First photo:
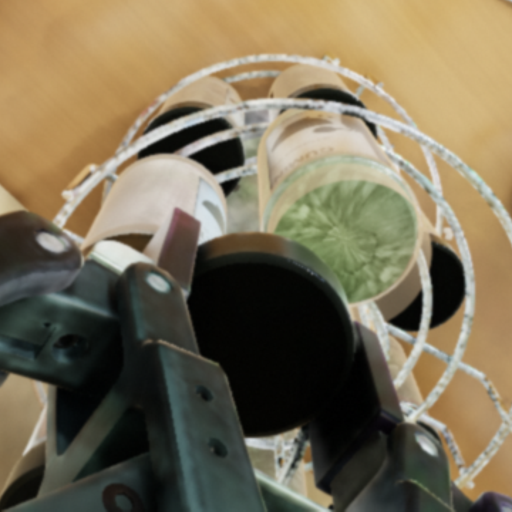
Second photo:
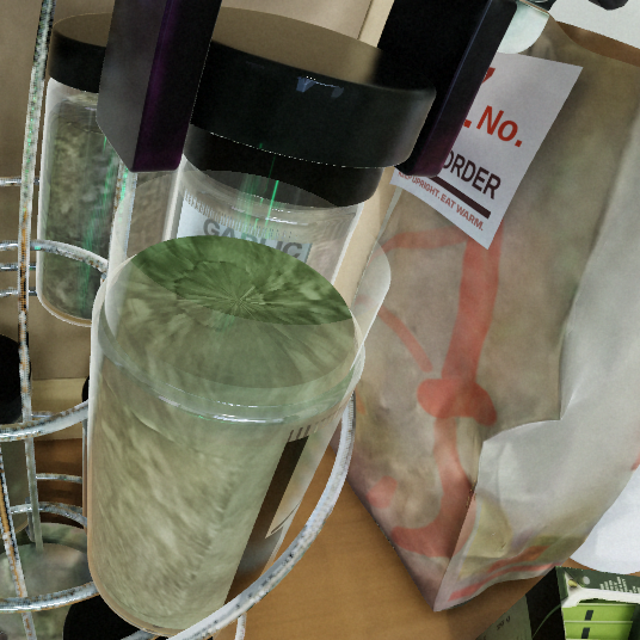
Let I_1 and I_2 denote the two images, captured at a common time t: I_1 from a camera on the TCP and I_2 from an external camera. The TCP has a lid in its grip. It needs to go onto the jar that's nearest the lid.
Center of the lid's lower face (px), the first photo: [251, 322]
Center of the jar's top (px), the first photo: [343, 239]
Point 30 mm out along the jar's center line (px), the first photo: [361, 291]
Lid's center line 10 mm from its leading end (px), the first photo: [250, 345]
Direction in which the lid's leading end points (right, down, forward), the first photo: [-0.02, -0.29, 0.96]
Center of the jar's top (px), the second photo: [238, 300]
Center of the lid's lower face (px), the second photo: [282, 108]
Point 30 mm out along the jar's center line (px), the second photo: [294, 116]
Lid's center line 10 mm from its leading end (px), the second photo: [300, 54]
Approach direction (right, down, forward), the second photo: [-0.32, 0.62, 0.71]
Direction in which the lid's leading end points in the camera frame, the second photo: [-0.33, 0.63, 0.70]
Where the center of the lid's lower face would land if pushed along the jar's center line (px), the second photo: [248, 218]
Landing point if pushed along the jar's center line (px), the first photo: [251, 280]

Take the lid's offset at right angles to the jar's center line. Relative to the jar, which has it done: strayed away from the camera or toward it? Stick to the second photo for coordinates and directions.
away

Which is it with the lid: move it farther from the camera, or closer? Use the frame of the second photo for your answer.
Move it closer to the camera, 26.3 mm.

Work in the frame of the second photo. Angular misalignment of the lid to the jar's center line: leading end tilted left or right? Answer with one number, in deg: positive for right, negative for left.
0

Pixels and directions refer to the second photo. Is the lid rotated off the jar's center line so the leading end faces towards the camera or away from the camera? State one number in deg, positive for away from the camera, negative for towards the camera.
-1
